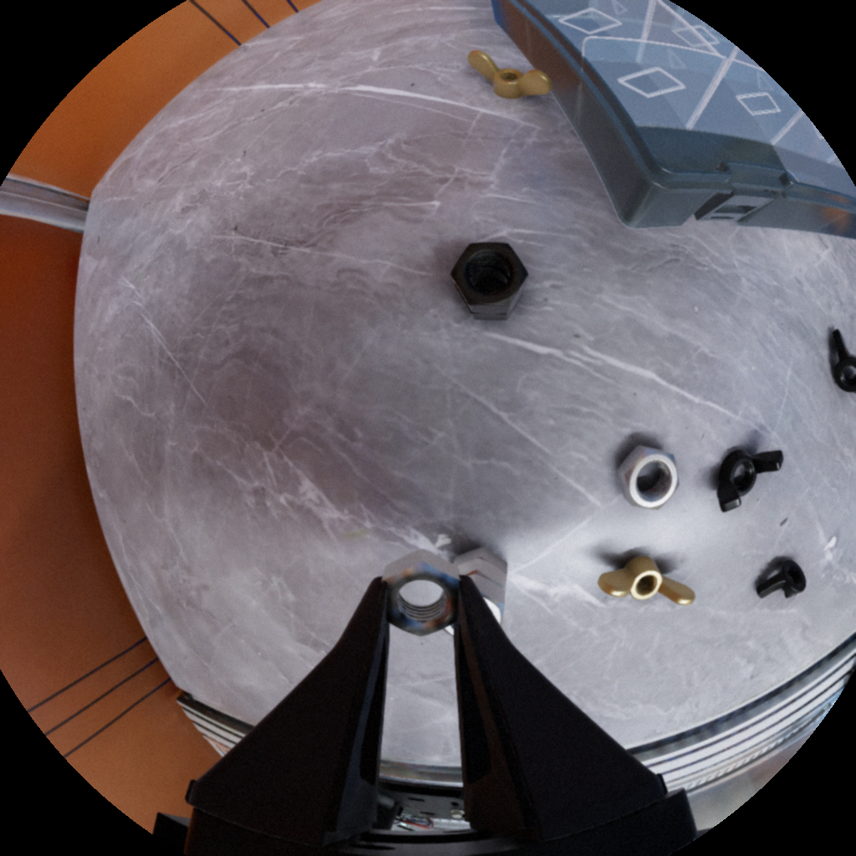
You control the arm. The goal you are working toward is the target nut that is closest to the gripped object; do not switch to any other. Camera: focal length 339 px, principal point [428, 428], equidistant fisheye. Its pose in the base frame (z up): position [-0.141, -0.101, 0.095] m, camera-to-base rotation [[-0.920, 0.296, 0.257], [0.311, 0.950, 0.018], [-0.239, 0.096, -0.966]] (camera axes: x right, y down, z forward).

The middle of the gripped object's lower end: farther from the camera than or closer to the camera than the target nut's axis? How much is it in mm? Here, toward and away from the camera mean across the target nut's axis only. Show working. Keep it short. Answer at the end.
Leading end at [421, 584], target nut at [469, 619]
Gap along the axis ≈ 8.8 mm
Pushed straight on, it lands at [427, 571]
Its miss has a component of 33.0 px closer to the camera
Scale that way ≈ 2.27 px/mm
Offset = 33.0 / 2.27 = 14.5 mm
So: Closer, 14.5 mm
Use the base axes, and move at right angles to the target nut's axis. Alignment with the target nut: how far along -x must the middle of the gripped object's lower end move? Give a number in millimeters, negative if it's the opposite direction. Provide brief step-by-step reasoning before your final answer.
Move right ≈ 19.3 mm, along [-0.84, 0.54, 0.00]
Move farther from the camera ≈ 14.6 mm, along [0.54, 0.84, 0.00]
x: 19.3 × -0.84 + 14.6 × 0.54 = -8.3 mm
So: +8.3
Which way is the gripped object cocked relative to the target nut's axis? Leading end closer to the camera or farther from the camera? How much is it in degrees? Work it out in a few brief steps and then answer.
Leading end at [421, 584]
10 mm back along its center line: [421, 599]
If it were straight, that would be at [412, 601]
The difference has a component of 3.7 px closer to the camera
At about 2.6 px/mm, that's 3.7 / 2.6 = 1.4 mm
Its back end leans asin(1.4 / 10) = 8° that way, so its leading end points farther from the camera
So: Farther, 8 deg
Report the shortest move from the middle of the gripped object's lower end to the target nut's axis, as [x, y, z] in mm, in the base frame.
[-8.4, 22.7, 0.0]
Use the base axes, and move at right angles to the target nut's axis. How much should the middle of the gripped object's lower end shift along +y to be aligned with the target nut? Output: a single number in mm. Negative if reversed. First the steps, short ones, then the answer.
Move right ≈ 19.3 mm, along [-0.84, 0.54, 0.00]
Move farther from the camera ≈ 14.6 mm, along [0.54, 0.84, 0.00]
y: 19.3 × 0.54 + 14.6 × 0.84 = 22.7 mm
So: +22.7
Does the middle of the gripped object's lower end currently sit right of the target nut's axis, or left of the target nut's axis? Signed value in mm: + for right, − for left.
-19.3
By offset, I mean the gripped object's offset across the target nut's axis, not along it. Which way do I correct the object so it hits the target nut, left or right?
right
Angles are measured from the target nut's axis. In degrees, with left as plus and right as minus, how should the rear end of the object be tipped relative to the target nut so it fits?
+14°
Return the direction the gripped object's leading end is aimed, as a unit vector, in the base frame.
[0.28, -0.01, -0.96]
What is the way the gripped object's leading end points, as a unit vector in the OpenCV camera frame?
[-0.03, -0.02, 1.00]
